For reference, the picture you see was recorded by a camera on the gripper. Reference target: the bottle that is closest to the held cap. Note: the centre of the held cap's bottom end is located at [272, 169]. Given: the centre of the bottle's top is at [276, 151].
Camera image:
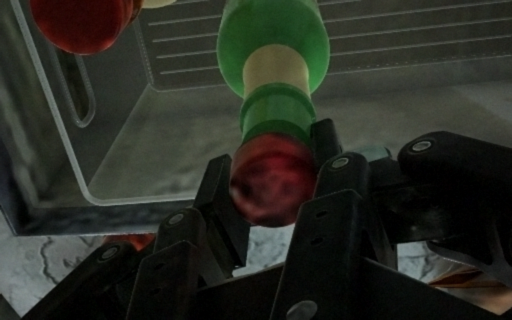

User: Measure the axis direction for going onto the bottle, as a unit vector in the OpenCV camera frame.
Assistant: [0.06, -0.53, 0.85]
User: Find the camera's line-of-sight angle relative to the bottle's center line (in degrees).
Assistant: 31°
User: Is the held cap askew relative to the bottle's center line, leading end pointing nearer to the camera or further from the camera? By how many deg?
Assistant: Further, 2°
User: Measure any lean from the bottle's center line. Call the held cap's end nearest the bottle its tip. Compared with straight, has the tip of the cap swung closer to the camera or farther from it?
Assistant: farther
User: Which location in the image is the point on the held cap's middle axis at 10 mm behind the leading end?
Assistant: [274, 187]
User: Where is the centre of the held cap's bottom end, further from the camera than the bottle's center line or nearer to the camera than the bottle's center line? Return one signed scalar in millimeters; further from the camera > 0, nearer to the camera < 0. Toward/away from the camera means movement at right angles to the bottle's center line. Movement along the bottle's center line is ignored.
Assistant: +1.8
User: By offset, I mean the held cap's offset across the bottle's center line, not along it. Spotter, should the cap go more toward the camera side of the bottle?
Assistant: Yes
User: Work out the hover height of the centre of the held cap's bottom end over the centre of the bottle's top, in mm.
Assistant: 7.2 mm
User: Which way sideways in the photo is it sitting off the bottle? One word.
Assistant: left
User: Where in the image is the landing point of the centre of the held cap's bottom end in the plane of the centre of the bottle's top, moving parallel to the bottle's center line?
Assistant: [273, 156]
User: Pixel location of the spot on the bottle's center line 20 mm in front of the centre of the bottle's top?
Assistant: [275, 189]
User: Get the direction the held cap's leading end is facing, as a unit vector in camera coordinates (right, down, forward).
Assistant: [-0.02, -0.49, 0.87]
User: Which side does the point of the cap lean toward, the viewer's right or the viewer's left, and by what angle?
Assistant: The viewer's left, 4°
